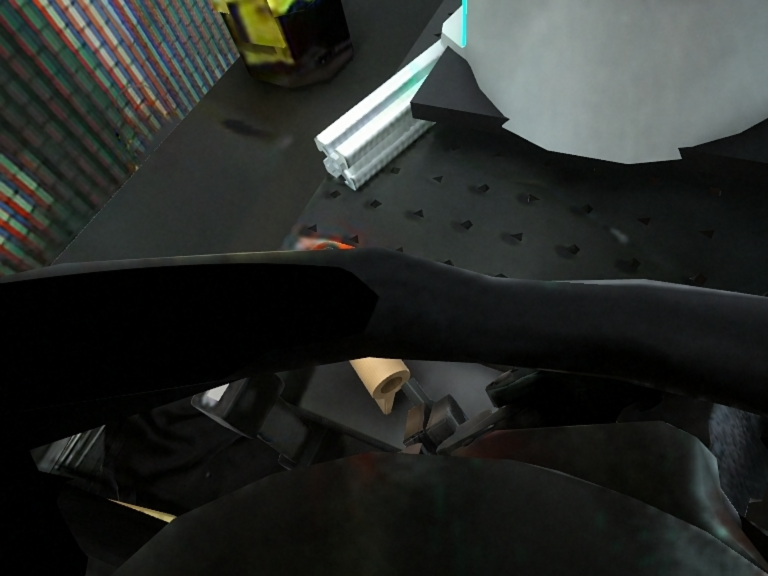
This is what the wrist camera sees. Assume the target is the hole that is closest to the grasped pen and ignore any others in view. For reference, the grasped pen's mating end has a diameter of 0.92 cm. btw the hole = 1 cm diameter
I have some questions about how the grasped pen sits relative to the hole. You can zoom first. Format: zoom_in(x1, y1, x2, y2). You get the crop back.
zoom_in(350, 320, 450, 420)
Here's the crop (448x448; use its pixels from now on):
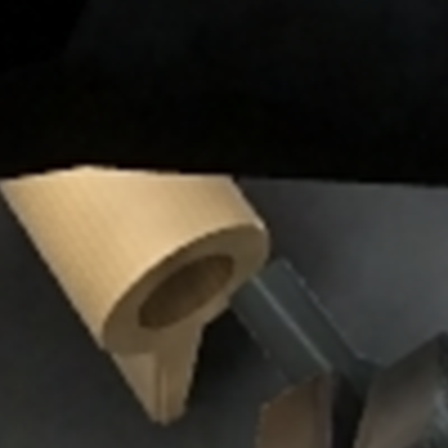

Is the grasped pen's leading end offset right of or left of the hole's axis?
Right

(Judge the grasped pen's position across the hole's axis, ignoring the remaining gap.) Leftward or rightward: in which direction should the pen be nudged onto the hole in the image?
Leftward

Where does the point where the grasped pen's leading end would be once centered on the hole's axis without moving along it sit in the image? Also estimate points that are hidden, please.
(222, 344)

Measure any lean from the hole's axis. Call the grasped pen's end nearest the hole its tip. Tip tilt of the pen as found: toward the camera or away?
As found, the tip is tilted 13.1° toward the camera.

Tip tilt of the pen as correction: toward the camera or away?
As correction, the tip should be tilted 13.1° away from the camera.

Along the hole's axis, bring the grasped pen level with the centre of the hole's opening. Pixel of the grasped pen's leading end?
(218, 226)

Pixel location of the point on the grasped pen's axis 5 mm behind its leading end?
(292, 328)

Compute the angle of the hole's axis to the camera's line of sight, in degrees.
67.2°

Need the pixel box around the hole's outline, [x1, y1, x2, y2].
[137, 253, 235, 329]

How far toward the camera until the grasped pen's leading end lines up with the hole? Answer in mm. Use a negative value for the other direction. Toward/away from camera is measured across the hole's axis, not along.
-7.5

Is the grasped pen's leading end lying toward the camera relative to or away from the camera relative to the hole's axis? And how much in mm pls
Toward, 7.5 mm

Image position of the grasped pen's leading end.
(256, 279)

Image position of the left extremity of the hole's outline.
(139, 325)

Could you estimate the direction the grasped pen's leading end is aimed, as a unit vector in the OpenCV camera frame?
[-0.59, -0.74, 0.33]

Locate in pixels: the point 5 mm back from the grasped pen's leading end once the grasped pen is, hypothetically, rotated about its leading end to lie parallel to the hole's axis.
(288, 326)
